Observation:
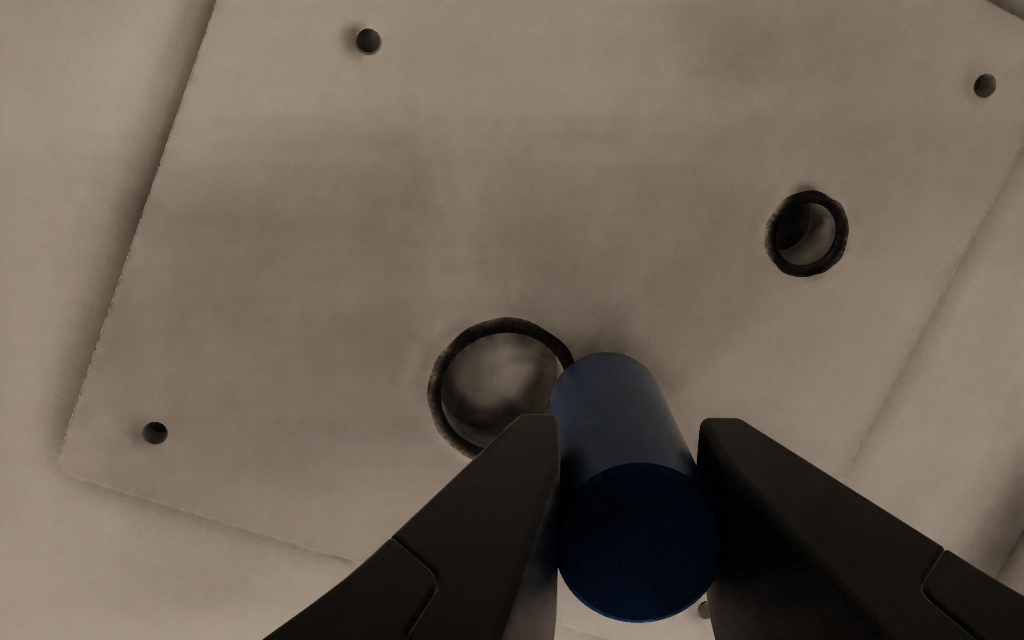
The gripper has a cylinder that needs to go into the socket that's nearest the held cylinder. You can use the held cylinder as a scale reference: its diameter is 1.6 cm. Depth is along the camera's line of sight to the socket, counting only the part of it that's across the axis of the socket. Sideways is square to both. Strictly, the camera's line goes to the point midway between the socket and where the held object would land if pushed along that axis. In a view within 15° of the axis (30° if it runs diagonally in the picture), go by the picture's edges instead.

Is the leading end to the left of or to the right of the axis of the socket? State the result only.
Right

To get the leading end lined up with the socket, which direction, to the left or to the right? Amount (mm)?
12.2 mm left

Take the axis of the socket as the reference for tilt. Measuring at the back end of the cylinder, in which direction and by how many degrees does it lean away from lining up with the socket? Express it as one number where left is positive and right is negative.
+6°

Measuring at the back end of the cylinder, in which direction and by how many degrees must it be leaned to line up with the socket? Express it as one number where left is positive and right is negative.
-6°

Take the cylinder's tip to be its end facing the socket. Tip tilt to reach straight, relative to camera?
10° toward the camera.

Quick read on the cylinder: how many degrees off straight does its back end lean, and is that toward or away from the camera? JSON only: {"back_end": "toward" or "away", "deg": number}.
{"back_end": "toward", "deg": 10}
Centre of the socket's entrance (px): [504, 393]
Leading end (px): [605, 406]
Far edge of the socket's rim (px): [530, 445]
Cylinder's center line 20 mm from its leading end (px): [616, 450]
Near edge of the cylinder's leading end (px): [582, 356]
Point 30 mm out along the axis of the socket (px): [538, 486]
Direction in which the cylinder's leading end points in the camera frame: [0.03, -0.18, 0.98]
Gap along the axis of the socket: 7.2 mm
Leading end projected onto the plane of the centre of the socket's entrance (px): [594, 388]
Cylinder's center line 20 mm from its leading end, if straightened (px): [643, 468]
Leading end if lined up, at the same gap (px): [511, 412]
